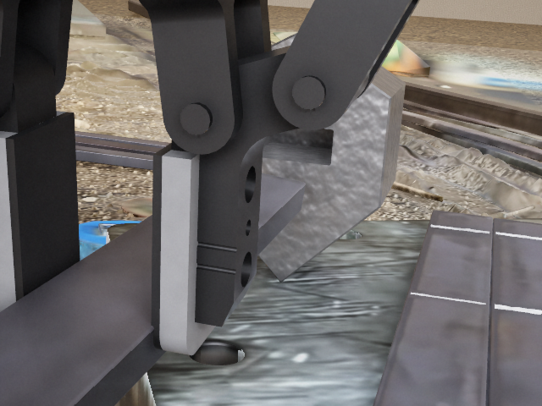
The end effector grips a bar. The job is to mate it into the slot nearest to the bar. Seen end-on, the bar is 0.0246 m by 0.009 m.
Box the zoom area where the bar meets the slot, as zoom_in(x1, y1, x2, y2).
zoom_in(200, 40, 410, 250)
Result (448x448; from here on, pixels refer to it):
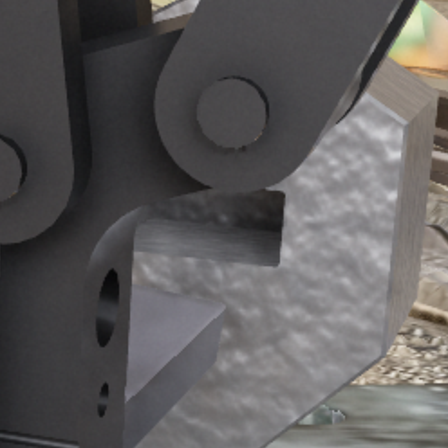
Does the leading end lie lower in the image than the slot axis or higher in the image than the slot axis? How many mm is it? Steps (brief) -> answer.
Leading end at (138, 315), slot at (193, 220)
Gap along the axis ≈ 22.7 mm
Pushed straight in, it lands at (175, 283)
Its miss has a component of 64.2 px down in the image
Scale that way ≈ 6.46 px/mm
Offset = 64.2 / 6.46 = 9.9 mm
Answer: lower, 9.9 mm
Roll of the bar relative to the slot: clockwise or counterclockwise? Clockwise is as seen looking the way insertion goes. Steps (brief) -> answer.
Across its leading end, its midline runs from (56, 296) to (221, 333)
Matched to the slot, that would run from (55, 304) to (222, 325)
So it's rolled about 5° clockwise
Answer: clockwise
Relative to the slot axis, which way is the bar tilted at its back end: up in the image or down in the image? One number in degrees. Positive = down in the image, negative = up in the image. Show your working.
Leading end at (138, 315)
10 mm back along its center line: (118, 330)
If it were straight, that would be at (120, 330)
The difference has a component of 0.5 px down in the image
At about 7.11 px/mm, that's 0.5 / 7.11 = 0.1 mm
Its back end leans asin(0.1 / 10) = 1° that way, so its leading end points up in the image
Answer: 1
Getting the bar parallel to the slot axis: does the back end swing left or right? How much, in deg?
right, 1 degree
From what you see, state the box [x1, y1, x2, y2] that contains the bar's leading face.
[51, 266, 227, 364]
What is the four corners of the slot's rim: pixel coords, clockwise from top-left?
(108, 172), (285, 191), (279, 267), (104, 247)
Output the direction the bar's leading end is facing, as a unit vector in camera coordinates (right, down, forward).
[0.26, -0.23, 0.94]
